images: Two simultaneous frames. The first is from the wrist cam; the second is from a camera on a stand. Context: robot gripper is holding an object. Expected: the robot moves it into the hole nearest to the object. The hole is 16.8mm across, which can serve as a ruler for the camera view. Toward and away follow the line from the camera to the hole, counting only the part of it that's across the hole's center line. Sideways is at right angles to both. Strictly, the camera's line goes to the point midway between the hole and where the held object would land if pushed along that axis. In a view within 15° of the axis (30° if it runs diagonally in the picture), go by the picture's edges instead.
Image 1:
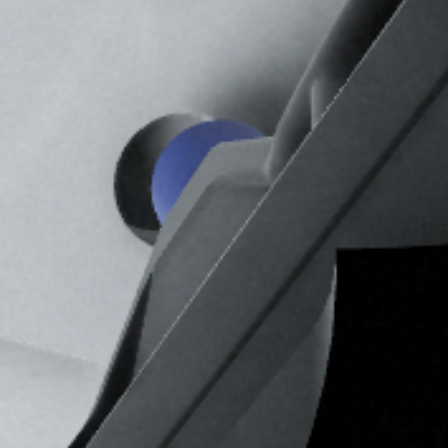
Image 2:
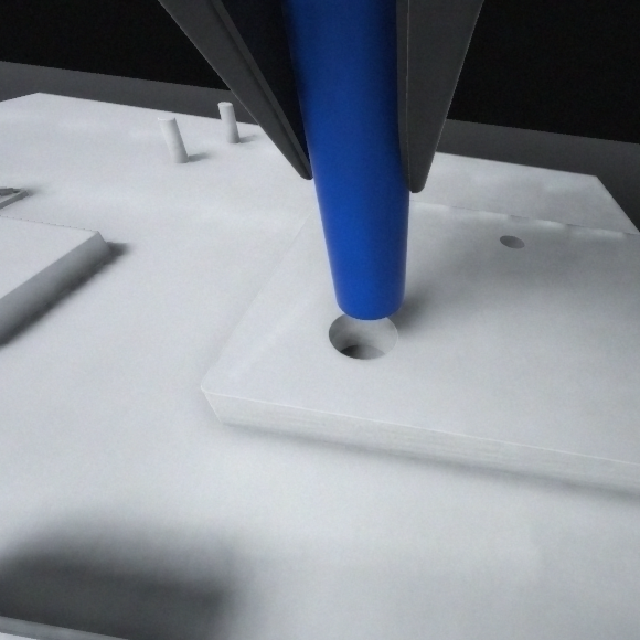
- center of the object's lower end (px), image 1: [218, 185]
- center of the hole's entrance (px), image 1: [183, 182]
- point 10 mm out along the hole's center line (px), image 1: [205, 196]
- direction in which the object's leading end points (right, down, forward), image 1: [-0.11, -0.18, 0.98]
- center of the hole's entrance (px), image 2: [363, 332]
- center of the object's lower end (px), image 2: [370, 296]
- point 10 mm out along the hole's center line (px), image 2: [365, 302]
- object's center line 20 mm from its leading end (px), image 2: [365, 216]
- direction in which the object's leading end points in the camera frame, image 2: [0.00, 0.58, 0.81]
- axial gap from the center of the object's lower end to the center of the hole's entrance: 10.6 mm
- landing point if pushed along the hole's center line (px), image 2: [368, 328]
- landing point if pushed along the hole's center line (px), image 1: [194, 171]
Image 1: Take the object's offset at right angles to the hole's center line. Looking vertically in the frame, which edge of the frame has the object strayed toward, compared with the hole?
The top edge
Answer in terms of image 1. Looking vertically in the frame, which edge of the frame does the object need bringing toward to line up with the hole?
The bottom edge
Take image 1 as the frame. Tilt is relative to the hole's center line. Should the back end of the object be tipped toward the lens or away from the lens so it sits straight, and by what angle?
Away from the lens, 3.0°
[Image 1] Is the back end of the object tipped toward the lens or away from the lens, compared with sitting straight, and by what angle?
Toward the lens, 3.0°
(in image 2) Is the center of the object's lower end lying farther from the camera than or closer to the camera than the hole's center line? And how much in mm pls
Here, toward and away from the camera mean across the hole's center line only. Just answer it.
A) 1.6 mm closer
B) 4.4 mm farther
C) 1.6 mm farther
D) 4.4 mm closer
C
